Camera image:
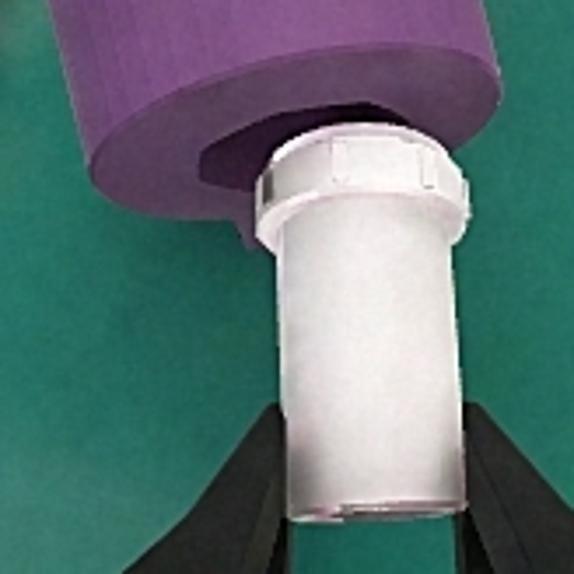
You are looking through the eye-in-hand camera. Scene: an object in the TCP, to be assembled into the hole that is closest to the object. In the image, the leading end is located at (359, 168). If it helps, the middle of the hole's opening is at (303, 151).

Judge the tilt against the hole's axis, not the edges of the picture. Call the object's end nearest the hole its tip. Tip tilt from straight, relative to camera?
10° away from the camera.
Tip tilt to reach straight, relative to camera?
10° toward the camera.
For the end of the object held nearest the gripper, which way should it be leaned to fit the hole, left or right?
right
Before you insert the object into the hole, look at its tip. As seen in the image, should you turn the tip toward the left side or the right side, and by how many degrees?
The left side, 10 degrees
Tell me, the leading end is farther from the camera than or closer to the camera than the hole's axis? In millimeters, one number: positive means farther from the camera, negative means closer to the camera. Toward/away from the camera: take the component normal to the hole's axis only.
1
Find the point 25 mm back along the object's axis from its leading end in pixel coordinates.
(368, 333)
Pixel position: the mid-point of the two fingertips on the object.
(373, 434)
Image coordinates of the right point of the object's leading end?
(450, 161)
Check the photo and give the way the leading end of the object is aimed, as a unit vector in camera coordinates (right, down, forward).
[-0.06, -0.98, 0.18]
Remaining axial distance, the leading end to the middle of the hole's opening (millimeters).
4 mm
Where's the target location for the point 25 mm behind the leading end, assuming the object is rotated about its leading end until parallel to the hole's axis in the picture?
(399, 335)
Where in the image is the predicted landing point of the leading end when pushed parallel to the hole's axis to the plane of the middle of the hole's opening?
(352, 141)
